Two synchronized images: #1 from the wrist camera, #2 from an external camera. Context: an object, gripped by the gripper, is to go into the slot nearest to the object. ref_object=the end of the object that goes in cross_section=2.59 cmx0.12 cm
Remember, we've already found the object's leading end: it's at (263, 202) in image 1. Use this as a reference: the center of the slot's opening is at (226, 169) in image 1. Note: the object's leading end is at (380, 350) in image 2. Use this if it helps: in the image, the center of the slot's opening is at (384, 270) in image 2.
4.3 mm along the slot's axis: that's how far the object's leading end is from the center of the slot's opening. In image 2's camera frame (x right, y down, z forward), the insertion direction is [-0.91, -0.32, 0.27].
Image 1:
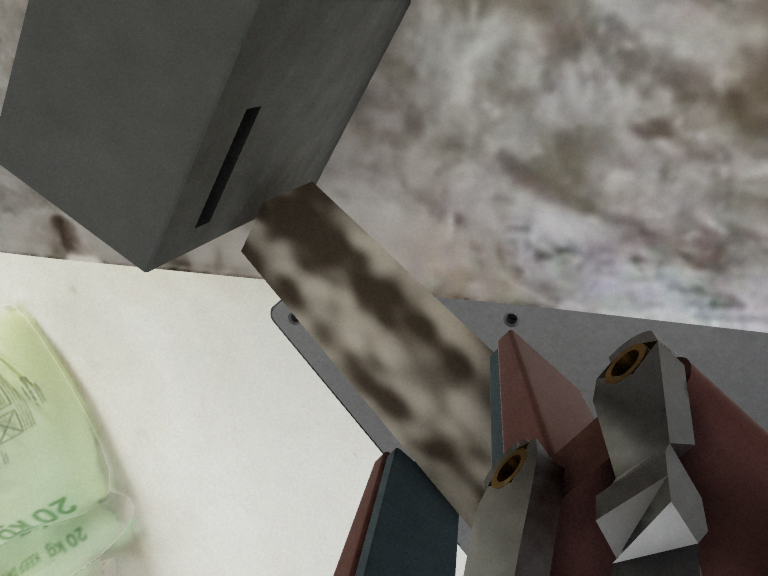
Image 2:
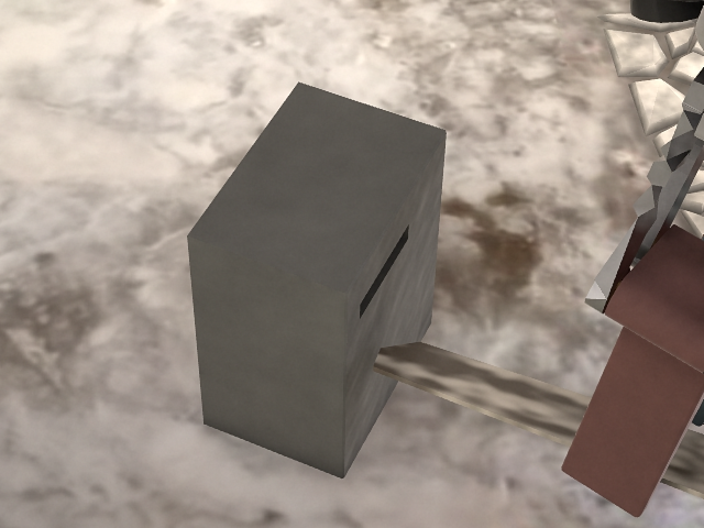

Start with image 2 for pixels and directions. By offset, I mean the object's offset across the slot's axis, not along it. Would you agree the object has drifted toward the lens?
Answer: No
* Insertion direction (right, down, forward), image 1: [-0.81, -0.58, 0.10]
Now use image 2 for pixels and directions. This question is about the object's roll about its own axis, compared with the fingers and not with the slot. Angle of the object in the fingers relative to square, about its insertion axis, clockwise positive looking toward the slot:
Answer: +15°
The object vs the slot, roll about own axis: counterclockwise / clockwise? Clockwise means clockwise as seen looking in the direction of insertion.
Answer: Clockwise
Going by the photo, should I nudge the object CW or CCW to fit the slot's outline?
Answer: Nudge it 28° CCW.
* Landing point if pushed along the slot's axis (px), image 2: (365, 344)
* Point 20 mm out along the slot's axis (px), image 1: (301, 222)
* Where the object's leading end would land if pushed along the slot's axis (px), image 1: (250, 192)
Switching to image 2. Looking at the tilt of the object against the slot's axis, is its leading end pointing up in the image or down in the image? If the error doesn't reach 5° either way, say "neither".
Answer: neither
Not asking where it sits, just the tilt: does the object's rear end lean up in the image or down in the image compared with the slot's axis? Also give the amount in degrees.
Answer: Up, 1°
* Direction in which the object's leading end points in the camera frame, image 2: [-0.84, -0.28, 0.46]
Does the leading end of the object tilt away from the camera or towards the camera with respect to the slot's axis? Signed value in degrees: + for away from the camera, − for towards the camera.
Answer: 12
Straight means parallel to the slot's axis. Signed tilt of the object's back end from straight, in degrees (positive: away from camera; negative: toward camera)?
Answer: -12°
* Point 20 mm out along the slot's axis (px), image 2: (456, 296)
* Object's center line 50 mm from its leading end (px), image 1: (404, 352)
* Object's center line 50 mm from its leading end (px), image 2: (553, 411)
